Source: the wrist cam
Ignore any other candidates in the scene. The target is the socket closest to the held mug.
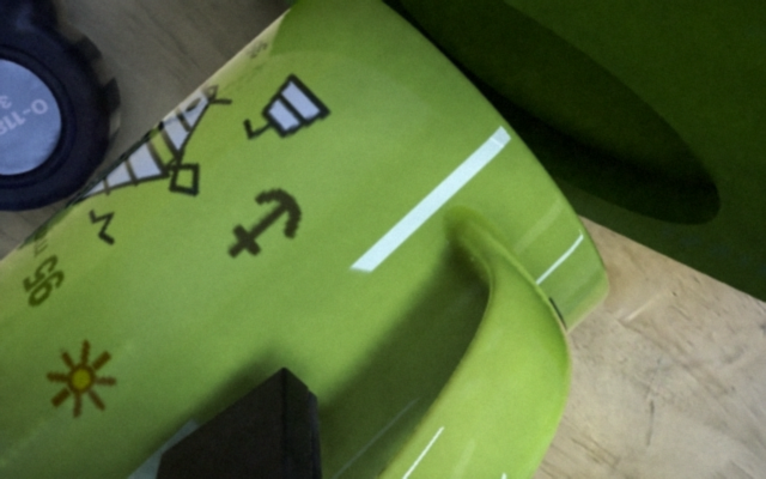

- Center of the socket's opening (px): (515, 101)
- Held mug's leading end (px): (460, 144)
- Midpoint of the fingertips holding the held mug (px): (301, 475)
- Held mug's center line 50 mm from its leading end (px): (277, 308)
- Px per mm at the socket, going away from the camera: 1.3
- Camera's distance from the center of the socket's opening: 15.0 cm
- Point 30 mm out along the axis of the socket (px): (429, 225)
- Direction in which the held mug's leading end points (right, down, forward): [0.75, -0.67, 0.02]
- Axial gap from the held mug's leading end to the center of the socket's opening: 12.6 mm
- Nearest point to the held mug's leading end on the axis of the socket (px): (479, 153)
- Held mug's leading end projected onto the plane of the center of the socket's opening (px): (495, 94)
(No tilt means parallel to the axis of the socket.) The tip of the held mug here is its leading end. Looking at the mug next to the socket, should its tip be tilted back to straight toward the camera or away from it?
Its tip should be tilted back toward the camera.
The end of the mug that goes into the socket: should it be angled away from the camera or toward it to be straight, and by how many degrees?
Toward the camera, 1.6°
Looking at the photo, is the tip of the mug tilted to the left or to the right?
To the right.
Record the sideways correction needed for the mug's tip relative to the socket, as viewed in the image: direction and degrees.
Left, 13.5°
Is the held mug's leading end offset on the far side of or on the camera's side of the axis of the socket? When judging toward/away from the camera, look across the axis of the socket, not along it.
Far side
